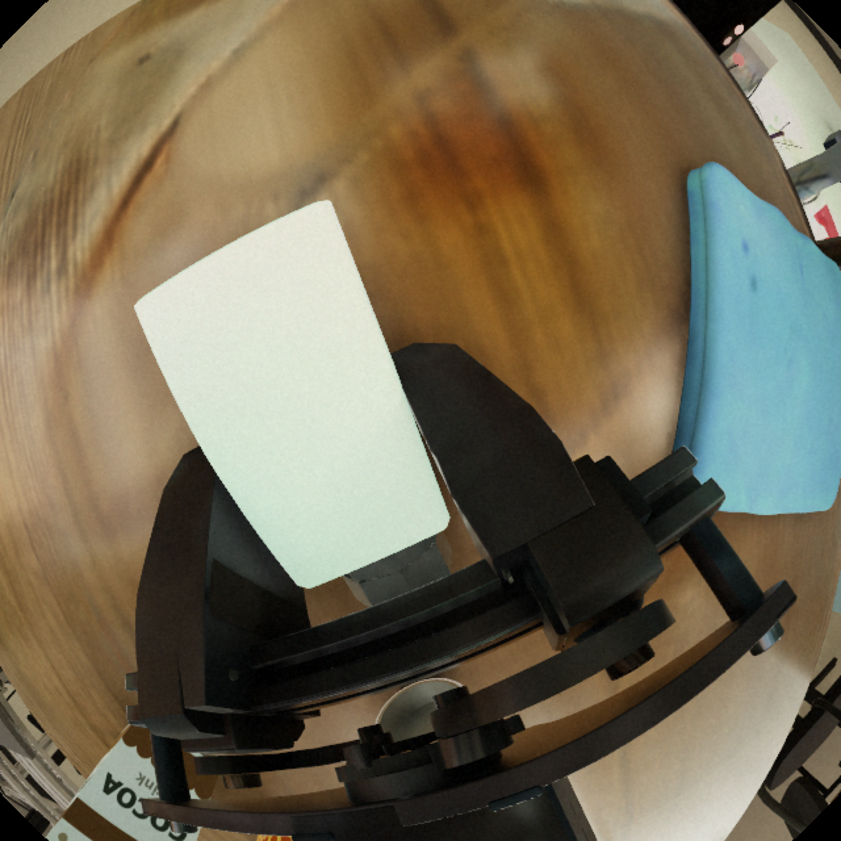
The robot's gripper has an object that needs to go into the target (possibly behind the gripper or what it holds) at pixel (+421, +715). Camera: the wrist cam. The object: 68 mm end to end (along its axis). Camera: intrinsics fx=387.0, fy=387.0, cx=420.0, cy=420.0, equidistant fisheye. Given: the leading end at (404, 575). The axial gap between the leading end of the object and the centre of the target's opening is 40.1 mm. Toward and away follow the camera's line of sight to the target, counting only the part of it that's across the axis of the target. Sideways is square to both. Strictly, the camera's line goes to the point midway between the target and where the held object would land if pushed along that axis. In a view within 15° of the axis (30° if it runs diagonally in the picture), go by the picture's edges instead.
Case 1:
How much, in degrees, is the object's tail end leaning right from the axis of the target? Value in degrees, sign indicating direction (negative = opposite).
0
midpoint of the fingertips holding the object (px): (329, 432)
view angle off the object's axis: 62°
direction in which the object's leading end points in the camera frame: [0.41, 0.90, 0.15]
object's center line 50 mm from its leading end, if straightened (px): (292, 350)
